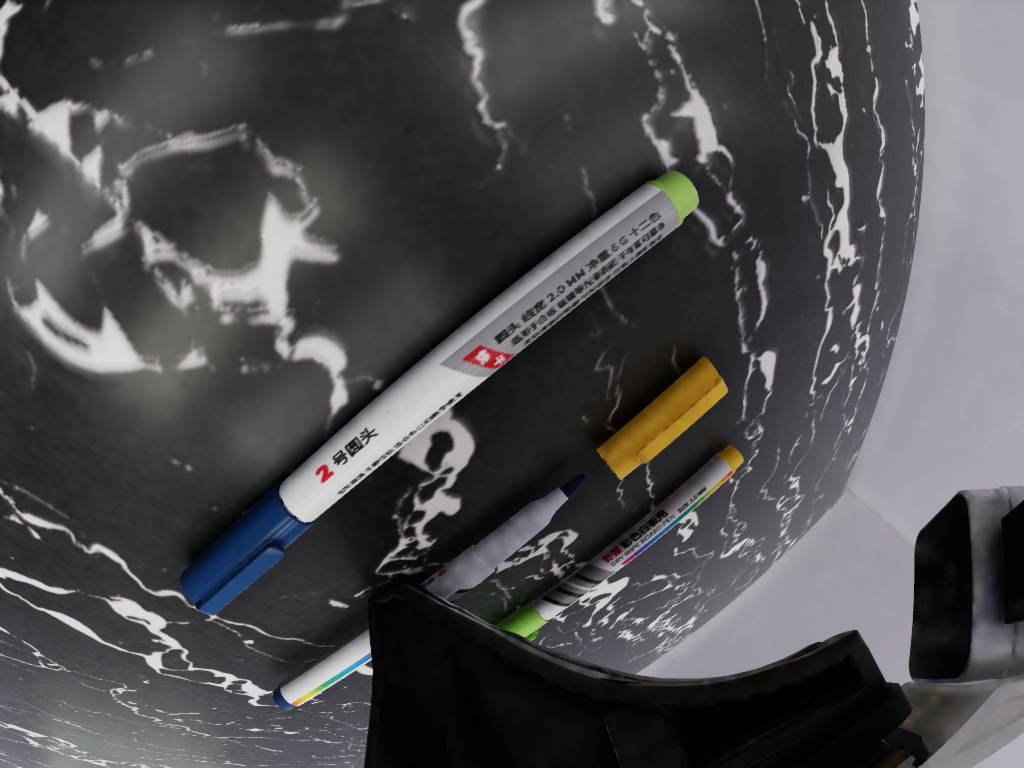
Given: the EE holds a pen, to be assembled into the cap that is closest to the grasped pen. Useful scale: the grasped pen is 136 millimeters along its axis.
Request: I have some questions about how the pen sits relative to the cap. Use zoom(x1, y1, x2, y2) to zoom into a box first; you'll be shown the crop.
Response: zoom(490, 380, 660, 550)
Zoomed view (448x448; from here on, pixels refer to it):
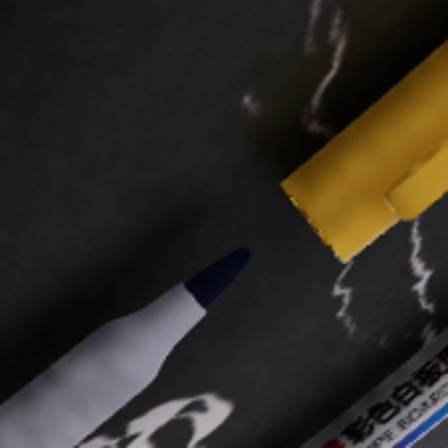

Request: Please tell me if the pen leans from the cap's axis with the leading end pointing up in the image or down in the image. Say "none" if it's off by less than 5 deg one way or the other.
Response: none

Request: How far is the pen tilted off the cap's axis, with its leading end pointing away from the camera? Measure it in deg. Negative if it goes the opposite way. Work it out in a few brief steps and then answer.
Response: If it were straight, the pen would be seen about 91° from end-on
It's seen about 90° from end-on
Its back end leans 91 - 90 = 1° towards the camera, so its leading end points away from the camera
So: 1

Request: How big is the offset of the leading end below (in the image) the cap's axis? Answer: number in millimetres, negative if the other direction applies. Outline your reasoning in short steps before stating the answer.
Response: Leading end at [249, 250], cap at [311, 224]
Gap along the axis ≈ 6.8 mm
Pushed straight in, it lands at [300, 209]
Its miss has a component of 18.7 px up in the image
Scale that way ≈ 9.49 px/mm
Offset = 18.7 / 9.49 = 2.0 mm
So: -2.0

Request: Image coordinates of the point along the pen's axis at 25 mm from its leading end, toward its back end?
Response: [67, 402]

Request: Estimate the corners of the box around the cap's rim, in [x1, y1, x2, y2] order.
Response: [284, 189, 339, 258]

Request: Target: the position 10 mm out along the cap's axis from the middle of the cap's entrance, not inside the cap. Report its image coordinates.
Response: [236, 283]

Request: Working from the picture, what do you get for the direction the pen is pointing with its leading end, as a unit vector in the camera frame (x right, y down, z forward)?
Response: [0.76, -0.65, 0.01]

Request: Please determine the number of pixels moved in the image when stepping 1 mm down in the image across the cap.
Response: 9.5

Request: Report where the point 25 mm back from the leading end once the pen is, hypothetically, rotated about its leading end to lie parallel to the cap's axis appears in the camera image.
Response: [61, 393]

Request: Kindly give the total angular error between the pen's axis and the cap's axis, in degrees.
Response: 3 deg
